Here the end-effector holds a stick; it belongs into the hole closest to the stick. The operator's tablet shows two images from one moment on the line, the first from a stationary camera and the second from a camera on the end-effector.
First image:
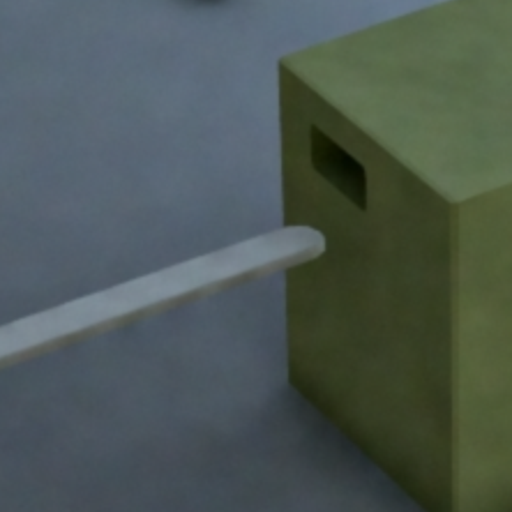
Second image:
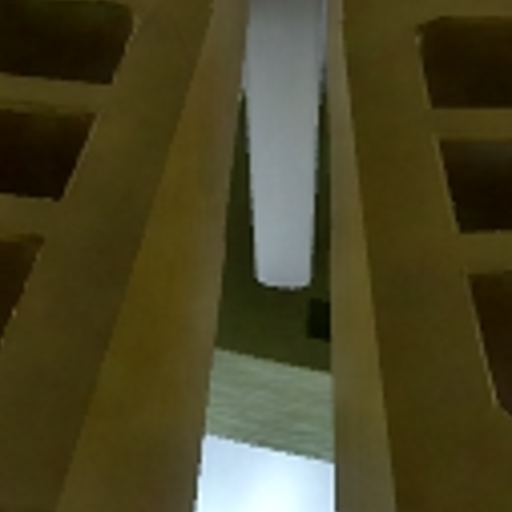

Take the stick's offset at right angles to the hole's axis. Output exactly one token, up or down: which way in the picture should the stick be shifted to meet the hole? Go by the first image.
up
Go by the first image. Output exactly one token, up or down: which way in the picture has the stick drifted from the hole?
down
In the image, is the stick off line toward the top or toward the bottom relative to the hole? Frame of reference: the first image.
Toward the bottom
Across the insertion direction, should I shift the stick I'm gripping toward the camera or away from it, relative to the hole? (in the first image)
I should shift it away from the camera.
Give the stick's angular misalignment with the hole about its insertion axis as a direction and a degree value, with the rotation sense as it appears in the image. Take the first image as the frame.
anticlockwise 9 deg
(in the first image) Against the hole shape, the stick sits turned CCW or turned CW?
CCW
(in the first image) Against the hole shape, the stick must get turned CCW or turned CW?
CW
